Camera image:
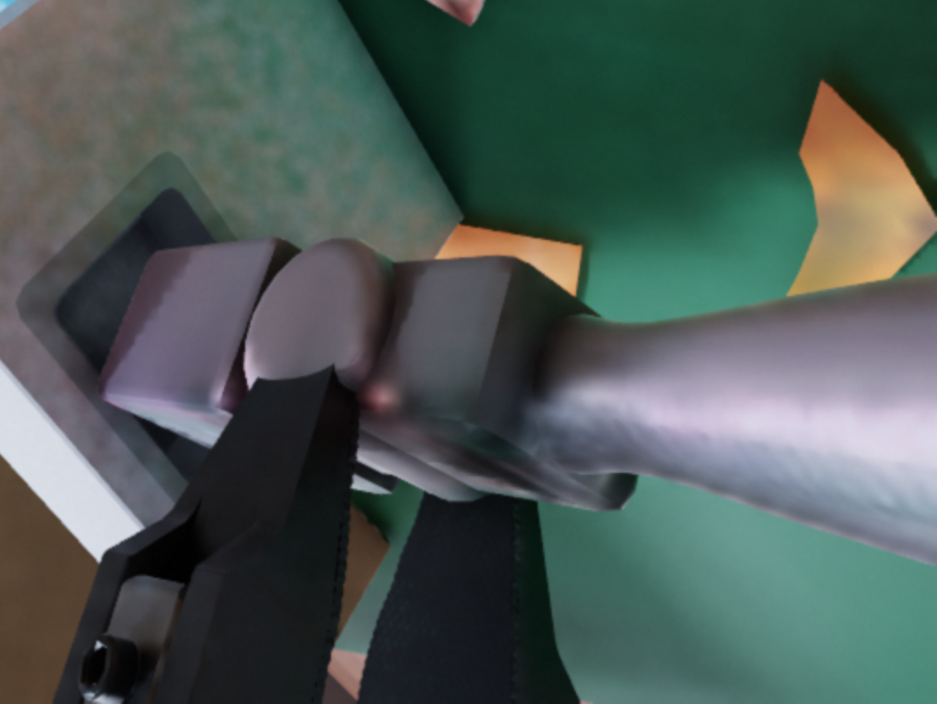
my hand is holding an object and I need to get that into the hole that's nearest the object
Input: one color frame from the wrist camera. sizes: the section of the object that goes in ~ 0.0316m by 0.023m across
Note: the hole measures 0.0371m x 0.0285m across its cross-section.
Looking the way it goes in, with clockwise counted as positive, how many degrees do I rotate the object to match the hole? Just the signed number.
+22

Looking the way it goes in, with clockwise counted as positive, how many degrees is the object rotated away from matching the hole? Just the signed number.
-22

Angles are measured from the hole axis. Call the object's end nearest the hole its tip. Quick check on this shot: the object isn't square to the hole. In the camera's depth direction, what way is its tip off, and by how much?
Away from the camera, 4°

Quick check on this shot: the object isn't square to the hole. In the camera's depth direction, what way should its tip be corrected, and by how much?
Toward the camera, 4°

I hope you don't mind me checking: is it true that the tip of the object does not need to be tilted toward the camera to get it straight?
No

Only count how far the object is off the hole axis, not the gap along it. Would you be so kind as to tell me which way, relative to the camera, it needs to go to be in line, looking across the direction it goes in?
Toward the camera

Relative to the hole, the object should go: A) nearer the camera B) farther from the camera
A

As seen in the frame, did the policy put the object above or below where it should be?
Below
